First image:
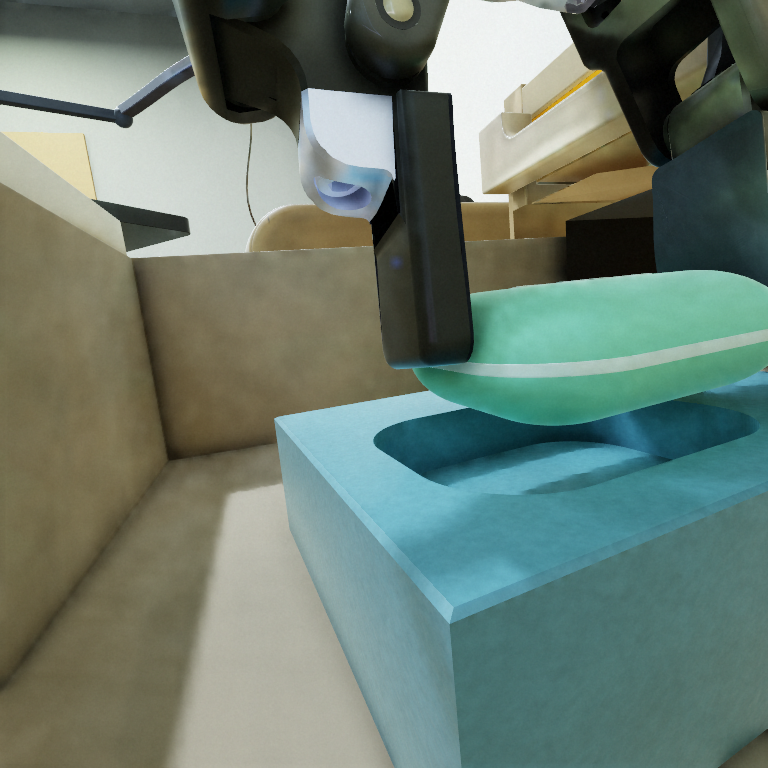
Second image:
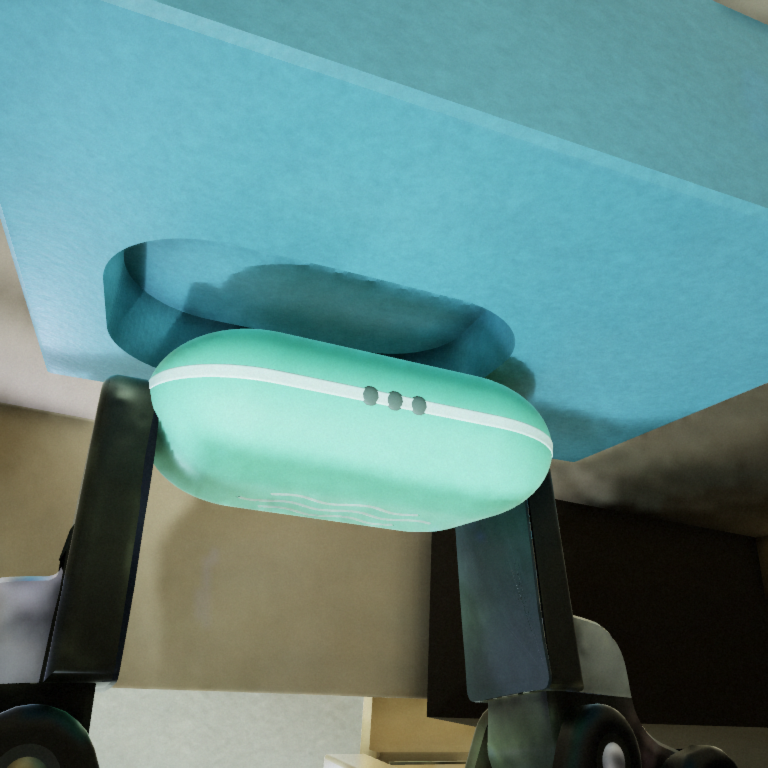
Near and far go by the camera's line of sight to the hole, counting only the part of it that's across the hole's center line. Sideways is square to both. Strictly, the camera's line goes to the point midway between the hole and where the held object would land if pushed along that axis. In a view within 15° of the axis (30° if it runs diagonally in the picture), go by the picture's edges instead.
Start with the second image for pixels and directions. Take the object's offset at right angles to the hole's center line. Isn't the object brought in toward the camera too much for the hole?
No
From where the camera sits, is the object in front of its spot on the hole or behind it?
behind
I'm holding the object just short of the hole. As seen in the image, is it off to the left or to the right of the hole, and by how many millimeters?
To the right, 7.4 mm
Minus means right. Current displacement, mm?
-7.4 mm
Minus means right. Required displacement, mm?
7.4 mm
